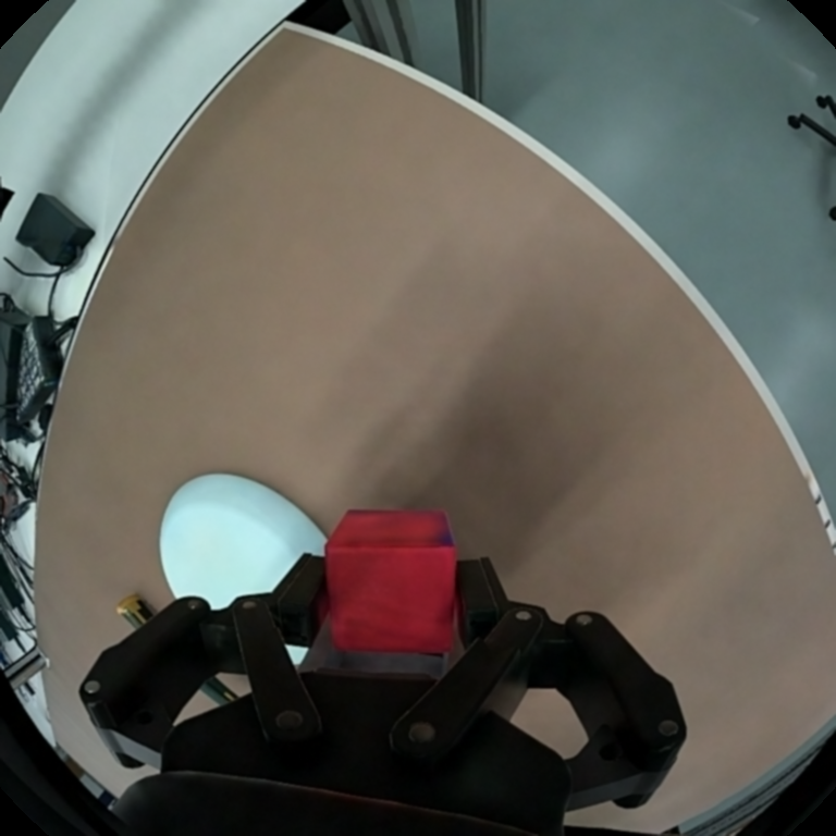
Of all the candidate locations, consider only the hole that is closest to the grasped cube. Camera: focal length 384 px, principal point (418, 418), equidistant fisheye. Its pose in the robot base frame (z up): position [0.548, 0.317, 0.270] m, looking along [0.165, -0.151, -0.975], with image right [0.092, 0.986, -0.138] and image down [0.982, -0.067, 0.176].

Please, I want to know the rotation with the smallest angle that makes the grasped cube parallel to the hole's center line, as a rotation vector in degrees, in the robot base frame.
[2, 8, -8]
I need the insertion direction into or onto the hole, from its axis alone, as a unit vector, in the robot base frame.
[0.98, -0.21, 0.00]
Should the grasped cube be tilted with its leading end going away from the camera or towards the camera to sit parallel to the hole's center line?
Away
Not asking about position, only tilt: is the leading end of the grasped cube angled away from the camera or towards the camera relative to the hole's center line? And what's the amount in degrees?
Towards, 9°
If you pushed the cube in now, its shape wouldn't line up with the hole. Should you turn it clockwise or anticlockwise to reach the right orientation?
Turn it clockwise.
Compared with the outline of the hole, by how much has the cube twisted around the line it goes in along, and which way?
Anticlockwise, 7°.
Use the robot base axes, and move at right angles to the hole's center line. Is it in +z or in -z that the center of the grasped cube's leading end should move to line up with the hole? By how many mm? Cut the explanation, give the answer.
+z, 7.2 mm
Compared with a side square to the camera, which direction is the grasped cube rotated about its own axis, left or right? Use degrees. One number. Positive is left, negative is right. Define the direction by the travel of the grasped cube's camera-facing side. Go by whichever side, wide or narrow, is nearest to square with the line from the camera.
4
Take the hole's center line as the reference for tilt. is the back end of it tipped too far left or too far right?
left
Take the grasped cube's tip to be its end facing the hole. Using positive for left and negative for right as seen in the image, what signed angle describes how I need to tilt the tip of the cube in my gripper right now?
7°
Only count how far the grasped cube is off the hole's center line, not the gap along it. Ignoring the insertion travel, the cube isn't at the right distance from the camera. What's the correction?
Bring it closer to the camera.
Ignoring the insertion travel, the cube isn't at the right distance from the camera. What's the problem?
It's too far from the camera.
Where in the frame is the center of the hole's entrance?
(391, 648)
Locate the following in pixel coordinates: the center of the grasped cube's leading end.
(395, 623)
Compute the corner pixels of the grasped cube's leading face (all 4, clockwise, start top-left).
(351, 596), (444, 597), (452, 654), (332, 651)
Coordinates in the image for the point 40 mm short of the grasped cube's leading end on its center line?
(393, 545)
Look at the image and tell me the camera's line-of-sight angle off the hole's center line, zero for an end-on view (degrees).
44°
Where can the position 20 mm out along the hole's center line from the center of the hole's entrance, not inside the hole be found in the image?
(395, 618)
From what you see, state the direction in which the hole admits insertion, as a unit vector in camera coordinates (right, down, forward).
[-0.12, 0.97, 0.19]
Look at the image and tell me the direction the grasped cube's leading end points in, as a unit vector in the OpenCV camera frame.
[0.00, 1.00, 0.03]
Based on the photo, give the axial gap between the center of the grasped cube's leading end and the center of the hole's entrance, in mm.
10.5 mm
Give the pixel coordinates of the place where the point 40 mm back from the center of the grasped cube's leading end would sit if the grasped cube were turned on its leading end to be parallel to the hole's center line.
(403, 553)
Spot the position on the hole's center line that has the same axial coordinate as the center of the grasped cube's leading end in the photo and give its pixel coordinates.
(393, 633)
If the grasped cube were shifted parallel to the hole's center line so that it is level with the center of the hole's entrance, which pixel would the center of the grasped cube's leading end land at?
(393, 638)
